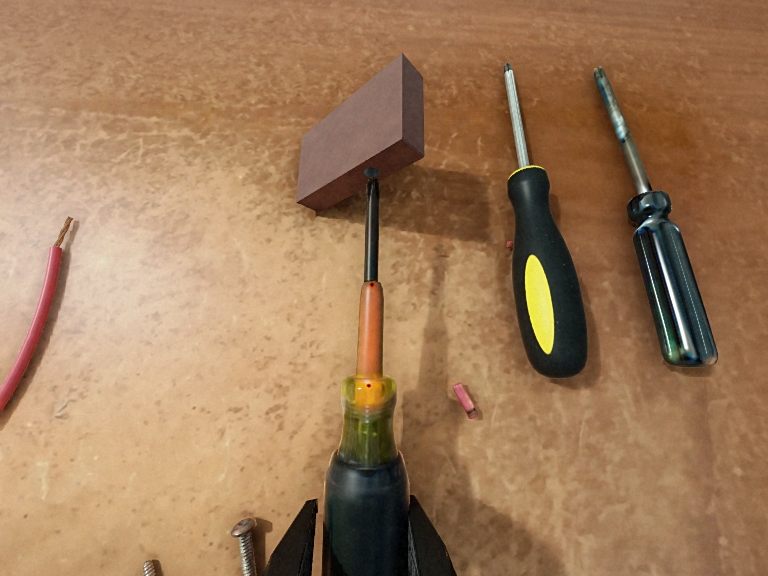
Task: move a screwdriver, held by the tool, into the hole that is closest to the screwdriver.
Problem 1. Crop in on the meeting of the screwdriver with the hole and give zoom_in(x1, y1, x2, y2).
zoom_in(300, 120, 430, 250)
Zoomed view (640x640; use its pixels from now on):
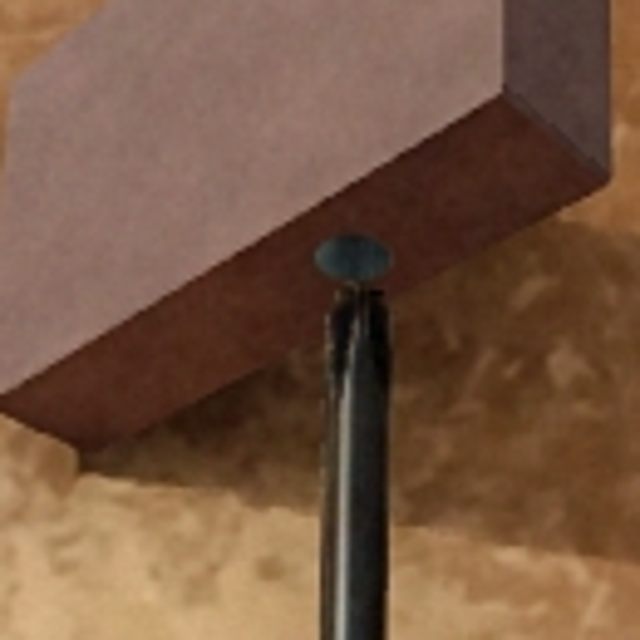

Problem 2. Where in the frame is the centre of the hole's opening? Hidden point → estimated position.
x=353, y=258

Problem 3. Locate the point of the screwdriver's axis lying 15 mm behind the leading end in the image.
x=355, y=487

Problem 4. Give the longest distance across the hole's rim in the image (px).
74

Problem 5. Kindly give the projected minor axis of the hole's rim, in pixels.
45

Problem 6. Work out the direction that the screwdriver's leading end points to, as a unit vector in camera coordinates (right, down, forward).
[0.02, -0.99, 0.15]

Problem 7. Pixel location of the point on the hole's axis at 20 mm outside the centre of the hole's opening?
x=345, y=506

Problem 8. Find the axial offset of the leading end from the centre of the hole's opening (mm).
4.0

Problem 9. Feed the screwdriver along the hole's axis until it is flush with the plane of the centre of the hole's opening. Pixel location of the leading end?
x=362, y=240

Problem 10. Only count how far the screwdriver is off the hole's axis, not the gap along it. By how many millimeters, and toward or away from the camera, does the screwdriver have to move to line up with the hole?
2.2 mm away from the camera.

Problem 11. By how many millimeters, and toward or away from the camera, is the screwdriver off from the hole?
2.2 mm toward the camera.

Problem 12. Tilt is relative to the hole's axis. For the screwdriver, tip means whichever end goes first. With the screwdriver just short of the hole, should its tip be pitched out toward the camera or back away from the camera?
Back away from the camera
